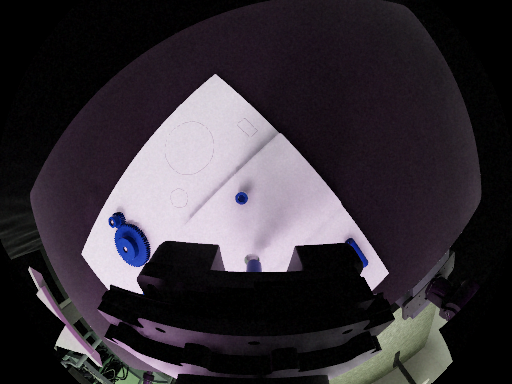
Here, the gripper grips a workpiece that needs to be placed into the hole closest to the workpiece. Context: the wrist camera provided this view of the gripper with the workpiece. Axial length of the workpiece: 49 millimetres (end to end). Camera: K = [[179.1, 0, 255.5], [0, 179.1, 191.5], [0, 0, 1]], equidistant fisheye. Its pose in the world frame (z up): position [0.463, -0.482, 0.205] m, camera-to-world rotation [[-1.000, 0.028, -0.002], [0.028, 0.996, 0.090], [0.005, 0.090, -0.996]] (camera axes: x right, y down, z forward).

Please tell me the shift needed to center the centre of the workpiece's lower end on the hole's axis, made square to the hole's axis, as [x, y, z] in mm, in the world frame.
[2.6, 2.9, 0.0]
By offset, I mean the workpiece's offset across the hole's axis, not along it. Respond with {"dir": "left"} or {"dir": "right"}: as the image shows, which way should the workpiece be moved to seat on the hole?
{"dir": "left"}
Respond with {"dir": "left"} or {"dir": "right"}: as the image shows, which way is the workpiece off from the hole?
{"dir": "right"}
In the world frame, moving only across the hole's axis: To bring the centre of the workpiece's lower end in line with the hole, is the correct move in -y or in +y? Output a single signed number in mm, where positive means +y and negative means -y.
2.9
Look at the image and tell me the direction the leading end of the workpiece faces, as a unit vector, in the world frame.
[0.00, -0.01, -1.00]
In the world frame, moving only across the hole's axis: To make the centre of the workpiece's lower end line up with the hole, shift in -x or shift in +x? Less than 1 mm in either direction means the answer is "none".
+x
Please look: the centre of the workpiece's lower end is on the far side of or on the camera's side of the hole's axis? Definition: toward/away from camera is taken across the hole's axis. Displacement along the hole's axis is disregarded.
Camera's side
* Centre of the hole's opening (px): (251,260)
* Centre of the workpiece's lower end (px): (254,265)
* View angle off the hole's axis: 27 degrees
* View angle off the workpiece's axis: 29 degrees
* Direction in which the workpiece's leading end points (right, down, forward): [-0.01, -0.10, 1.00]
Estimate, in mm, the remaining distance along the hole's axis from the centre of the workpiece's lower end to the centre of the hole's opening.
Hard to tell from this far: probably 6 to 28 mm. A closer look would help.
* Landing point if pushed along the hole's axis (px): (254,258)
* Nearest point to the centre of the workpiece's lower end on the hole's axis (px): (251,268)
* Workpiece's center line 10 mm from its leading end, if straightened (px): (253,270)
